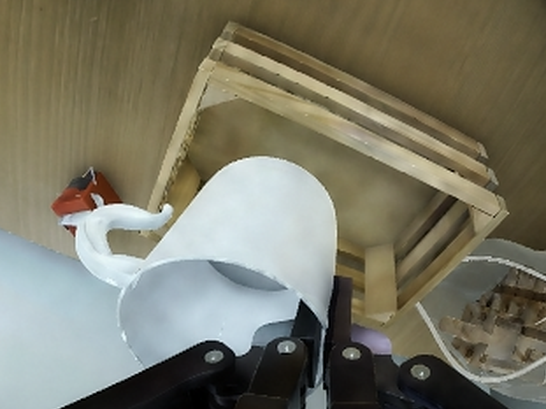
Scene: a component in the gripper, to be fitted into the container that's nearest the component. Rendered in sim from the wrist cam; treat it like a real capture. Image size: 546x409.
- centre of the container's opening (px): (315, 227)
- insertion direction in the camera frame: [0.17, -0.59, 0.79]
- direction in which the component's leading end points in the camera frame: [0.22, -0.39, 0.89]
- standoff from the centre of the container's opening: 8.0 mm
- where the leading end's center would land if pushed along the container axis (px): (269, 208)
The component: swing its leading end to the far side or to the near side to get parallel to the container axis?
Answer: near side
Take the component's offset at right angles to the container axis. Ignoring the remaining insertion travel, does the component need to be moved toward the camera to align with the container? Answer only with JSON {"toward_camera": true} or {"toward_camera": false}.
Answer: {"toward_camera": false}
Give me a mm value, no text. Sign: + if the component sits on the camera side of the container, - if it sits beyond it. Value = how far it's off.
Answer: 8.4
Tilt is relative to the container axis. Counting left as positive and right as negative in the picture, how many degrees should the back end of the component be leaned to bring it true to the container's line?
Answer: -3°
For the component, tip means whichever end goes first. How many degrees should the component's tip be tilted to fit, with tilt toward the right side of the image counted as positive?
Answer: -3°
